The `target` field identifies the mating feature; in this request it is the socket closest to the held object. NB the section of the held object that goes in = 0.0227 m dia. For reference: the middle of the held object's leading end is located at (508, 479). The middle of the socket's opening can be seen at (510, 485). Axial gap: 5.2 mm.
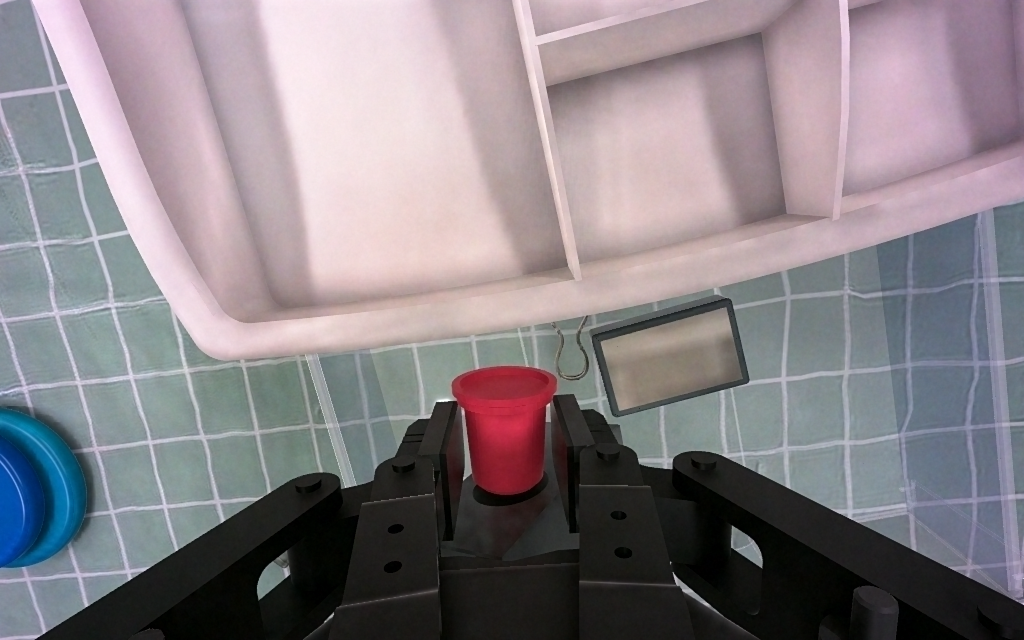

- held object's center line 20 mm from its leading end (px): (505, 415)
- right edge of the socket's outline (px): (548, 475)
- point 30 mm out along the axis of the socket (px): (490, 393)
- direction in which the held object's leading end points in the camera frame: [0.03, 0.98, 0.21]
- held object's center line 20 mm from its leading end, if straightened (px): (494, 416)
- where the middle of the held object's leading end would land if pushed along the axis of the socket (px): (511, 495)
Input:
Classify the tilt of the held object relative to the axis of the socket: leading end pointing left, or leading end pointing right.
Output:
left
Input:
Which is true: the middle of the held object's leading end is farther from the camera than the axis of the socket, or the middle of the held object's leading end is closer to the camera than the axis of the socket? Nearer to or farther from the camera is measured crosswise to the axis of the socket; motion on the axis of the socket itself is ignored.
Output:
closer
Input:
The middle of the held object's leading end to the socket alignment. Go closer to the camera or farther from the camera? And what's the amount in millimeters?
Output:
6.8 mm farther
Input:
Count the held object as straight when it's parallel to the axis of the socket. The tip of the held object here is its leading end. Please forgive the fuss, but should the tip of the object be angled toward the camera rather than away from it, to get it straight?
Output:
Yes
